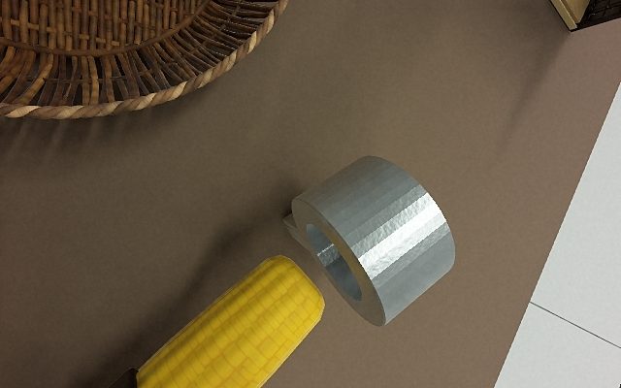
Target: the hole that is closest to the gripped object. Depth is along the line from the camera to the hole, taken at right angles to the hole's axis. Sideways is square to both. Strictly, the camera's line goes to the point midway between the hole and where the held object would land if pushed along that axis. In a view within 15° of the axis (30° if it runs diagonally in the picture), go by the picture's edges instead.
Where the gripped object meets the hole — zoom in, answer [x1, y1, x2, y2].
[180, 118, 450, 388]
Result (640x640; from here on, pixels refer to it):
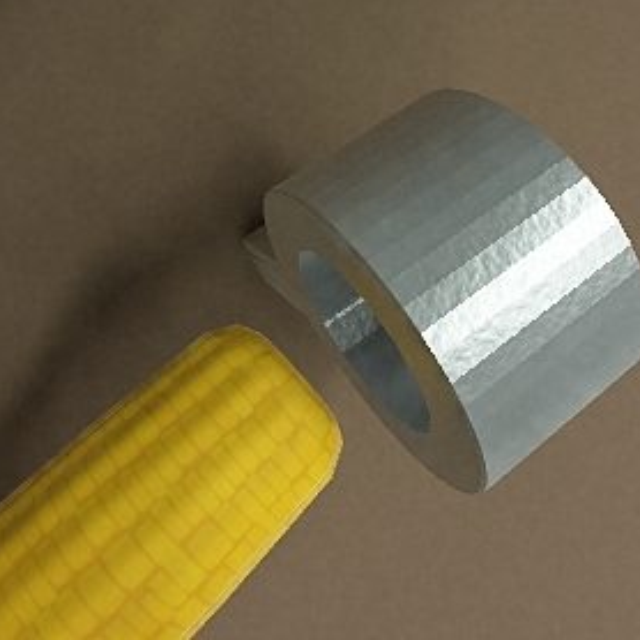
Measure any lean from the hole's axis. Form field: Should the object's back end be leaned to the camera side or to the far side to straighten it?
The back end should be leaned 4° to the camera side.
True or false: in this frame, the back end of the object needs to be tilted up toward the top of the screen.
True
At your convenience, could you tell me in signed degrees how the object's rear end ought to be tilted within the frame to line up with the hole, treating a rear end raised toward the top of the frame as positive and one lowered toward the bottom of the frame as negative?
+8°
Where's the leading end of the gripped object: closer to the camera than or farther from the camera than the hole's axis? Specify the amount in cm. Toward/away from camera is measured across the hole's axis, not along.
Hard to tell from this view: somewhere between 0.40 cm closer and 0.70 cm farther. A closer look or another angle would help.
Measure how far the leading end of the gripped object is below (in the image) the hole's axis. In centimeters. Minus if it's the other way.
-0.22
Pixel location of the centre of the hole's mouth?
(359, 340)
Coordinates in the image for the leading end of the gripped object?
(297, 373)
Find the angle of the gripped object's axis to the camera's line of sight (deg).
86 degrees
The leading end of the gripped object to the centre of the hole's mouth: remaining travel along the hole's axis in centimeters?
1.64 cm
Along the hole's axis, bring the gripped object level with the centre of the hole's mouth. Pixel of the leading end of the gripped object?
(351, 335)
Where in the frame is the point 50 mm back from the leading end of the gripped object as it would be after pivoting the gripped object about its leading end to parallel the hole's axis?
(114, 504)
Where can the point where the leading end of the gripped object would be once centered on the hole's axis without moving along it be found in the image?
(304, 380)
